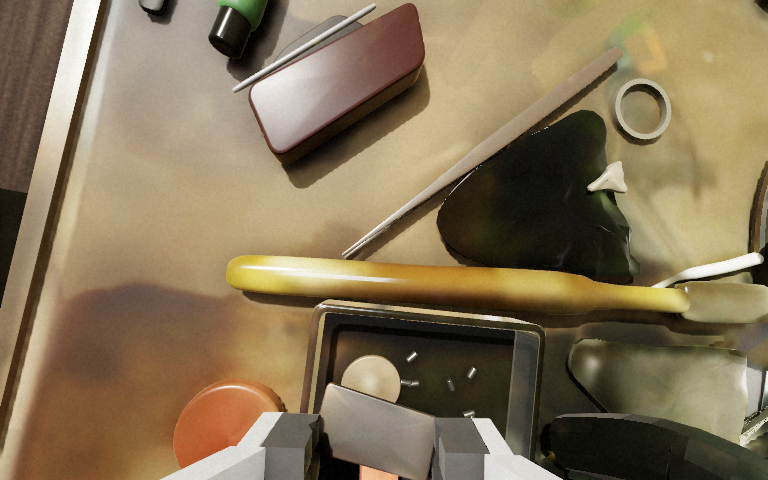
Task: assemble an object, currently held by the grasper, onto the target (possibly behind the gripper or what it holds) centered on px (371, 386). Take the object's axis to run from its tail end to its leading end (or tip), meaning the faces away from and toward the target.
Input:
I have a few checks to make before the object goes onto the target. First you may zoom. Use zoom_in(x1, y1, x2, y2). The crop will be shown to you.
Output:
zoom_in(300, 300, 480, 480)
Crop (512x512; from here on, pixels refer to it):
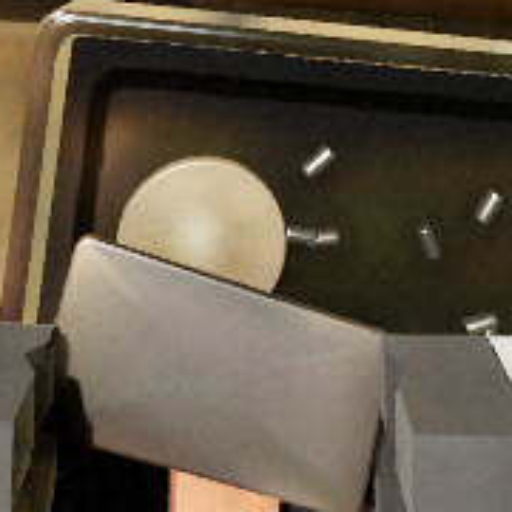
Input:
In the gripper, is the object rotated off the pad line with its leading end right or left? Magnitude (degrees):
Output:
Unclear from this view: somewhere between 14 degrees left and 17 degrees right. I'd look again from closer, or from another side.
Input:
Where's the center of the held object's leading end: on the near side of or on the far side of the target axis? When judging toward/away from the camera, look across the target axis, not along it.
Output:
far side
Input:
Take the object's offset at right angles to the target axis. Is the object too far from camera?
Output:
Yes
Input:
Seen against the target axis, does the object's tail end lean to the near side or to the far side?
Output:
near side
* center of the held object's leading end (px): (216, 367)
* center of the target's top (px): (202, 247)
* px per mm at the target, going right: 8.6
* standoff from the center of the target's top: 21 mm
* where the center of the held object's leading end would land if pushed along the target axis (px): (203, 264)
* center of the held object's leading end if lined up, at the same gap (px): (215, 346)
